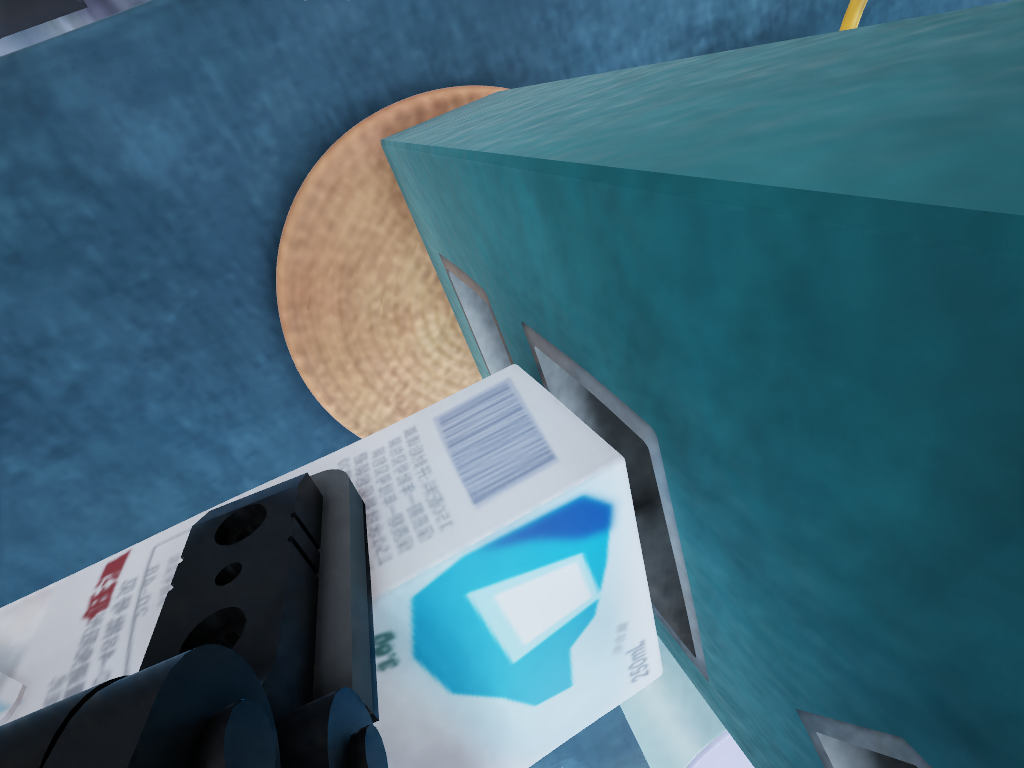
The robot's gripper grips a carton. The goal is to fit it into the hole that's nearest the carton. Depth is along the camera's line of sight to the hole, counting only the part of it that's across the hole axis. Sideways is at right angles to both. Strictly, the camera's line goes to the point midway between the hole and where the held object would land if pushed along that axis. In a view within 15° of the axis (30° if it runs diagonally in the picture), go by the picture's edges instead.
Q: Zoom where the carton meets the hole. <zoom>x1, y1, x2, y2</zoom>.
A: <zoom>240, 100, 860, 720</zoom>
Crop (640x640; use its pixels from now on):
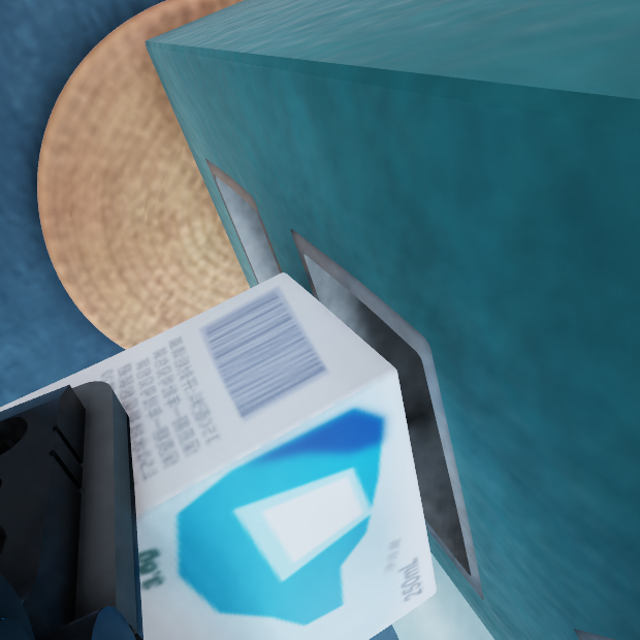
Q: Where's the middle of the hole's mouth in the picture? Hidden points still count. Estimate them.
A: [387, 416]
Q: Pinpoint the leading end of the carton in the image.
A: [362, 431]
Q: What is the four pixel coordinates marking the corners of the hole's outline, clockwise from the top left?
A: [301, 249], [423, 355], [472, 581], [370, 447]
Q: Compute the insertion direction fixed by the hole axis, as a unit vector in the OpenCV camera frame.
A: [0.87, -0.46, 0.16]
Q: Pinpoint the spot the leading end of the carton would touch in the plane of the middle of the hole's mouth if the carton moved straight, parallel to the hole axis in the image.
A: [385, 417]
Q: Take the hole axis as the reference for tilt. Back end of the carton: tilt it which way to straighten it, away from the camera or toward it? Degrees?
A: Away from the camera, 4.8°
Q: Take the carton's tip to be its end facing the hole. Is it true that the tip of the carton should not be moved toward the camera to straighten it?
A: No
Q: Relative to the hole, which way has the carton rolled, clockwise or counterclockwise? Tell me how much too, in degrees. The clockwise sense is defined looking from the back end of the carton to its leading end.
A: counterclockwise, 0.2 deg
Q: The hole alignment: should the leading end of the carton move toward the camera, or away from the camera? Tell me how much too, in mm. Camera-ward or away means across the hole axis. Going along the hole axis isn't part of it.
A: toward, 2.3 mm
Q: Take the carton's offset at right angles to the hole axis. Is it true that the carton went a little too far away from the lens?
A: Yes
